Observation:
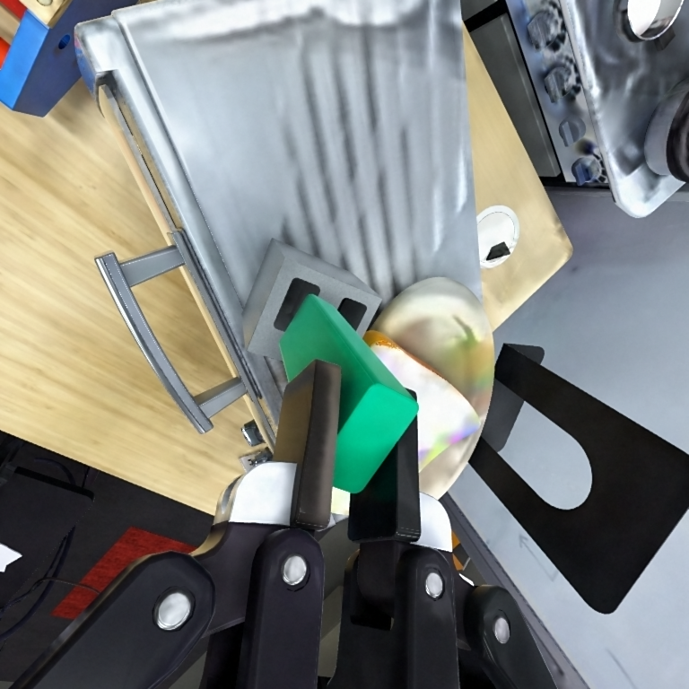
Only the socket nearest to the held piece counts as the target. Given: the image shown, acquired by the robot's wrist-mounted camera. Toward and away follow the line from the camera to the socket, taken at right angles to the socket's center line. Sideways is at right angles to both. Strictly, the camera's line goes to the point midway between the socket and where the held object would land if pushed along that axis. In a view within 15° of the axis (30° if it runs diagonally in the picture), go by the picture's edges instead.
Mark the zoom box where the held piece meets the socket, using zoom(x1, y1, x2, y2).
zoom(180, 190, 530, 540)
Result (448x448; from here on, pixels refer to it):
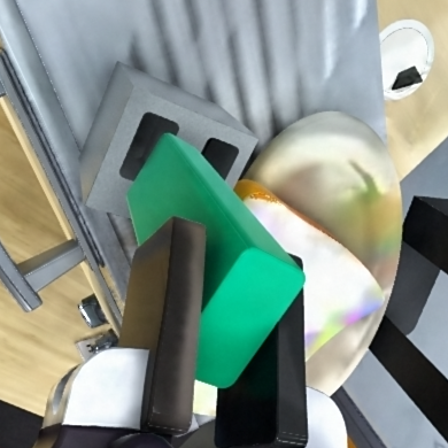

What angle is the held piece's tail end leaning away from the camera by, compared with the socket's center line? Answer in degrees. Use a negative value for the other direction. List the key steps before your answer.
If it were straight, the held piece would be seen about 25° from end-on
It's seen about 20° from end-on
Its tail end leans 25 - 20 = 5° towards the camera, so its leading end points away from the camera
So: -5

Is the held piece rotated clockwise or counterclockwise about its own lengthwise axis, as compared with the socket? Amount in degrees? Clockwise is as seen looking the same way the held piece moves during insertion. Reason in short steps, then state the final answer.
Across its leading end, its midline runs from x=141, y=207 to x=183, y=140
Matched to the socket, that would run from x=146, y=209 to x=177, y=138
So it's rolled about 8° clockwise
So: clockwise, 8 degrees

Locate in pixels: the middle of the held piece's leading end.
x=162, y=174

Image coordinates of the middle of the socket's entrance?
x=149, y=150

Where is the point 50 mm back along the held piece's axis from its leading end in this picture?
x=192, y=232

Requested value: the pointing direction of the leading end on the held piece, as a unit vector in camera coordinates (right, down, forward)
[-0.25, -0.35, 0.90]

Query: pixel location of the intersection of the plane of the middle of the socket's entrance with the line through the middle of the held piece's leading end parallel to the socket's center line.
x=149, y=150
